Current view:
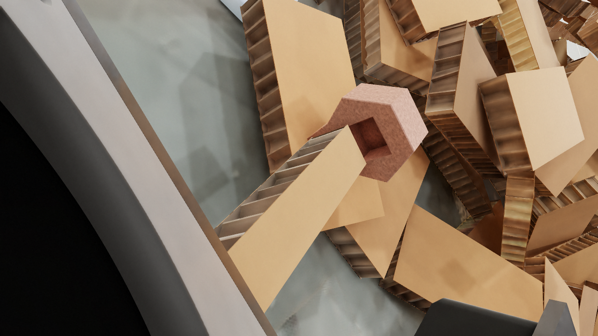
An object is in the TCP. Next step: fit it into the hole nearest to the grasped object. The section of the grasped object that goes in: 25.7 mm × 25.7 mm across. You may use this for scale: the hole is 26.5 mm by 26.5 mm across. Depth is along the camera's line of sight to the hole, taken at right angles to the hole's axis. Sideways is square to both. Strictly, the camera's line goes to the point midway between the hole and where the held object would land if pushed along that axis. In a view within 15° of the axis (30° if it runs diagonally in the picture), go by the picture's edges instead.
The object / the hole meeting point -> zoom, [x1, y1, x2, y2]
[230, 40, 450, 260]
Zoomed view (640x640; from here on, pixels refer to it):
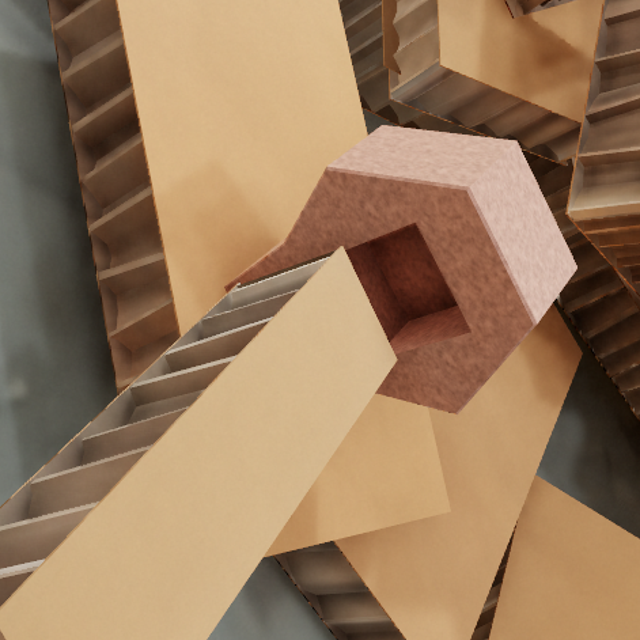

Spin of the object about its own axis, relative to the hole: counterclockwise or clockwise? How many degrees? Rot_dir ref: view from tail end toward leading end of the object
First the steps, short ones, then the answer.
Across its leading end, its midline runs from [288, 265] to [342, 374]
Matched to the hole, that would run from [285, 266] to [345, 373]
So it's rolled about 3° clockwise
=> Clockwise, 3°

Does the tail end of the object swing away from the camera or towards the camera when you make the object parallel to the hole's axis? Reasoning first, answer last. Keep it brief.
If it were straight, the object would be seen about 40° from end-on
It's seen about 35° from end-on
Its tail end leans 40 - 35 = 5° towards the camera, so its leading end points away from the camera
=> Away

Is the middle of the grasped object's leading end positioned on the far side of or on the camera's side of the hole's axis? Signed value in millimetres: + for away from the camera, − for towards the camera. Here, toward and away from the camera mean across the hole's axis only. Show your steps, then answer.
Leading end at [315, 320], hole at [392, 295]
Gap along the axis ≈ 24.1 mm
Pushed straight in, it lands at [367, 271]
Its miss has a component of 0.4 px away from the camera
Scale that way ≈ 3.75 px/mm
Offset = 0.4 / 3.75 = 0.1 mm
=> 0.1

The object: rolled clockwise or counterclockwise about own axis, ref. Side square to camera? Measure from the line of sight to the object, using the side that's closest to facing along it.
Clockwise
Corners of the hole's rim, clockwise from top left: [318, 260], [415, 222], [471, 332], [372, 360]
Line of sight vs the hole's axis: 36°
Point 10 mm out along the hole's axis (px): [372, 315]
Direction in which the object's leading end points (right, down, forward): [0.46, -0.47, 0.75]
